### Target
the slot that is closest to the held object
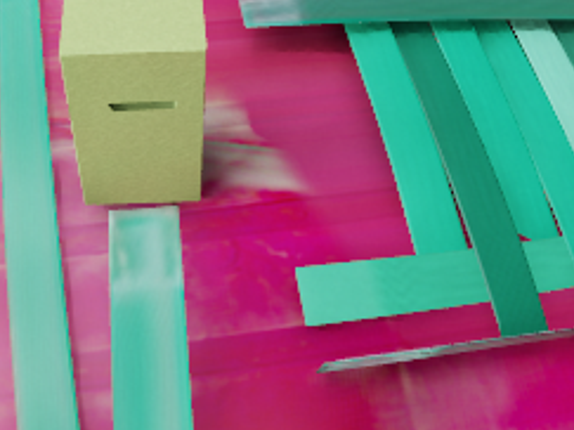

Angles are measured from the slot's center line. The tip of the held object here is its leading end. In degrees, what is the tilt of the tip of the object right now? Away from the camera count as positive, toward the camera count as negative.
-4°
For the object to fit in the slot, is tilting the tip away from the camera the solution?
Yes
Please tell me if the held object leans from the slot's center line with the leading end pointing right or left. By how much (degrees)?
left, 1°
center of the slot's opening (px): (143, 106)
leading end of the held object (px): (143, 207)
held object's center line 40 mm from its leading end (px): (149, 380)
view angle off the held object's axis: 60°
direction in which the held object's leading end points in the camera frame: [-0.05, -0.86, 0.51]
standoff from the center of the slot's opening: 2.90 cm
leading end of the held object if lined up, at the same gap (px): (145, 204)
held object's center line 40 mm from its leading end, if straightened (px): (146, 376)
